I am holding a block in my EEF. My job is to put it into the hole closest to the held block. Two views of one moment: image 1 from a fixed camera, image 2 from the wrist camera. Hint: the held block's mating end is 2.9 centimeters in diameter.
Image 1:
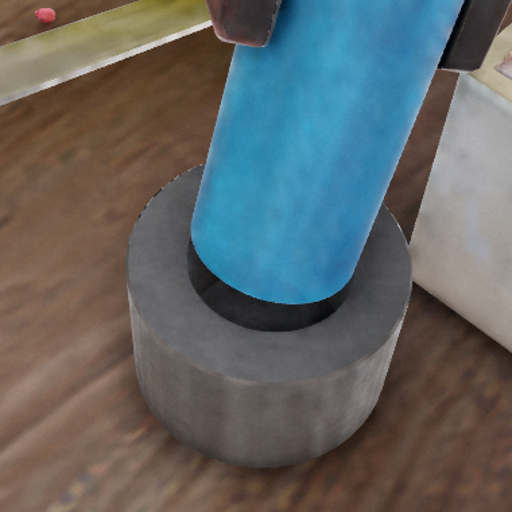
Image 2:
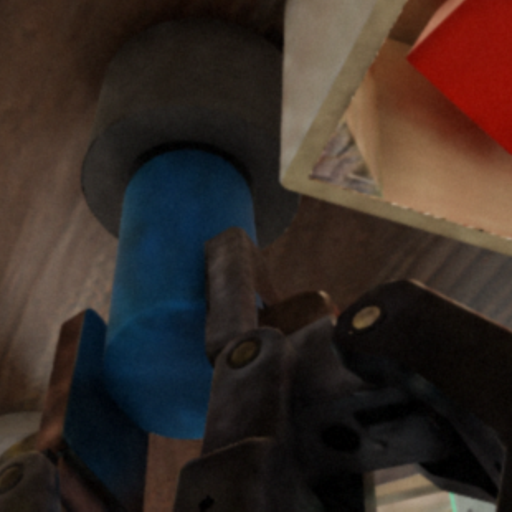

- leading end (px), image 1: (273, 244)
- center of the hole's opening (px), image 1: (272, 259)
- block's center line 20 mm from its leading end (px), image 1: (303, 155)
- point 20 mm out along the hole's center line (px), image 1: (280, 187)
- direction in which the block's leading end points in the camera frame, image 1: [-0.32, 0.69, 0.65]
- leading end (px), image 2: (187, 206)
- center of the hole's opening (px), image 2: (189, 190)
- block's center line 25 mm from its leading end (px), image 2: (187, 266)
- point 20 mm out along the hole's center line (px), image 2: (181, 254)
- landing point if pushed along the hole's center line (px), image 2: (189, 191)
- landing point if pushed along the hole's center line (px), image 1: (272, 260)
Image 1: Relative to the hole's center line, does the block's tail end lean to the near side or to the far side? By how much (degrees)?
12 degrees to the far side
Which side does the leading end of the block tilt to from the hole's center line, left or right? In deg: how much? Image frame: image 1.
9 degrees left
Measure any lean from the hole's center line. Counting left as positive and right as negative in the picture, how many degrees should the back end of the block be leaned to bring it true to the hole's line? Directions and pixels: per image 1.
9°
